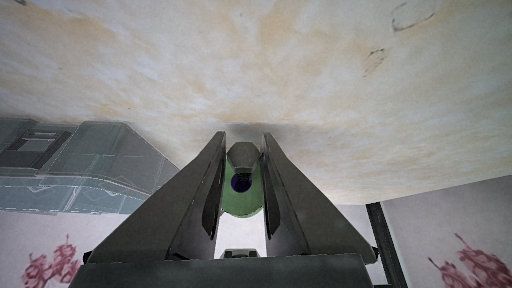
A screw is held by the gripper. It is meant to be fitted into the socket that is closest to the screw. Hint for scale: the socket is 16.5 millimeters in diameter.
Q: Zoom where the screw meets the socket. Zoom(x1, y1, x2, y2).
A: zoom(180, 110, 280, 210)
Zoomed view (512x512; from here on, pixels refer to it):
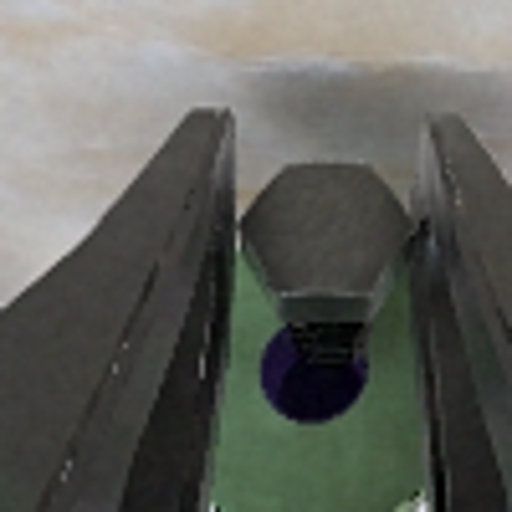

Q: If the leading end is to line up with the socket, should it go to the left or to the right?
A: Left

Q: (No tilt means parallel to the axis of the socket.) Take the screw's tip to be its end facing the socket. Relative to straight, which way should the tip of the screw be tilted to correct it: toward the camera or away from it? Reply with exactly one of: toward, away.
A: away

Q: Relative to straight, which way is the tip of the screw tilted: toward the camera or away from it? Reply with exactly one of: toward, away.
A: toward

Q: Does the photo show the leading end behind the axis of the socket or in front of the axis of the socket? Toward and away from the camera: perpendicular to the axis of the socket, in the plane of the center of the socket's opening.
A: Behind

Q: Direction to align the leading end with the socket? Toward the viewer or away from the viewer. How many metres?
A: 0.005 m toward

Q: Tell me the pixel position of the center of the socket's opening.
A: [313, 368]

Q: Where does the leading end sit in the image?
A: [333, 333]

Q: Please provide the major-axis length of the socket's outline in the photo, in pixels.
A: 101

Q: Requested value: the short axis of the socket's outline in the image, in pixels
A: 96

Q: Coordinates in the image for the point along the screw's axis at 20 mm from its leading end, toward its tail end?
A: [330, 274]

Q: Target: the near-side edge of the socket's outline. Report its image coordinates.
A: [323, 417]

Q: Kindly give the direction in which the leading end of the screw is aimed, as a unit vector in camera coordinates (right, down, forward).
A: [-0.04, 0.60, 0.80]

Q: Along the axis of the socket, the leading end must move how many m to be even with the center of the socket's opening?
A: Can't tell exactly at this size: probably 0.000 to 0.005 m. A closer look would help.

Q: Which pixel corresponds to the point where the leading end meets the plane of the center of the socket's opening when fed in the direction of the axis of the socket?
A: [333, 336]
